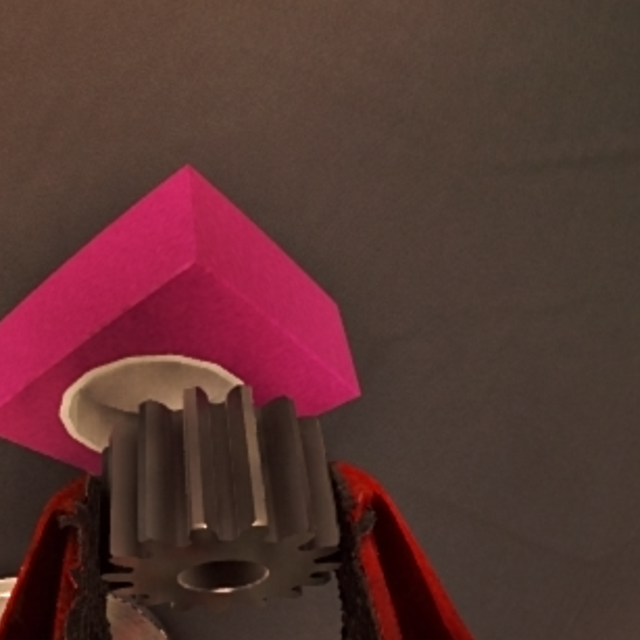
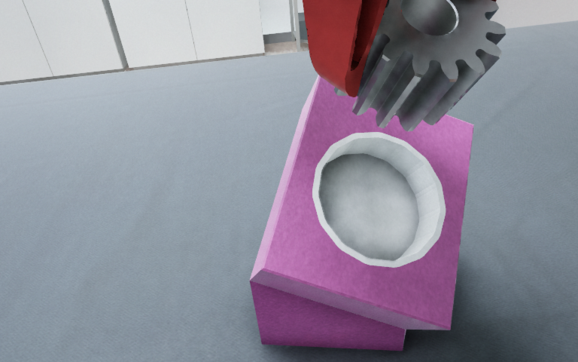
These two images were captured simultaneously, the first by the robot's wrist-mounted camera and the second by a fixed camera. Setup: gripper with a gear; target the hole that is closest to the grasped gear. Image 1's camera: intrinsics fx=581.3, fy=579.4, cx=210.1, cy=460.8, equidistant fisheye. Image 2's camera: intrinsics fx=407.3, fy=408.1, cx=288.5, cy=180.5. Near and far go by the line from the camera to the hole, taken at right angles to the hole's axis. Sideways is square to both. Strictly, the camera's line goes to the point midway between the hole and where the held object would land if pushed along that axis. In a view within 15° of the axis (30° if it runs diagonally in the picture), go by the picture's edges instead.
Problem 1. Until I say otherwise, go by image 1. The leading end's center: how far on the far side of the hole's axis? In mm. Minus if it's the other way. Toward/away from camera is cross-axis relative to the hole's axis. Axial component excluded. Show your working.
Image 1: leading end at [213, 452], hole at [156, 415]
Image 2: leading end at [392, 72], hole at [380, 195]
Let g be the gap along the axis, d the offset away from image 1's camera, and s the offset to the right in image 1
s ≈ 12.1 mm
In image 1 it looks 7.7 mm out along the axis: 0.84 g + 0.54 d - 0.03 s = 7.7
In image 2 it looks -28.8 mm across the axis (down is positive): 1.0 d + 0.05 s = -28.8
Solving: g = 28.5 mm, d = -29.4 mm
Answer: -29.4
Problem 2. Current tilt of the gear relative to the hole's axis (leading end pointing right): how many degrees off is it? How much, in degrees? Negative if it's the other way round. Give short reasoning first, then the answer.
Leading end at [213, 452]
20 mm back along its center line: [221, 548]
If it were straight, that would be at [222, 551]
The difference has a component of 1.9 px left
At about 5.67 px/mm, that's 1.9 / 5.67 = 0.3 mm
Its tail end leans asin(0.3 / 20) = 1° that way, so its leading end points right
Answer: 1
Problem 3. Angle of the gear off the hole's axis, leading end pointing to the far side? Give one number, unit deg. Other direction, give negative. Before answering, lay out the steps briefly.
If it were straight, the gear would be seen about 61° from end-on
It's seen about 58° from end-on
Its tail end leans 61 - 58 = 3° to the near side, so its leading end points to the far side
Answer: 3
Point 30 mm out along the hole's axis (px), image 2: [423, 164]
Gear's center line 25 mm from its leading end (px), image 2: [429, 12]
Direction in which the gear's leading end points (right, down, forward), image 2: [-0.15, 0.37, 0.92]
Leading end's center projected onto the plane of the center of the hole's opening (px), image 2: [359, 115]
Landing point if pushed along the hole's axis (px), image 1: [203, 339]
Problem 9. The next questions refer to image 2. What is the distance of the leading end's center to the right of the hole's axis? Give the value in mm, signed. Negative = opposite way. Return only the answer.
-26.0
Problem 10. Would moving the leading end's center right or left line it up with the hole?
Right
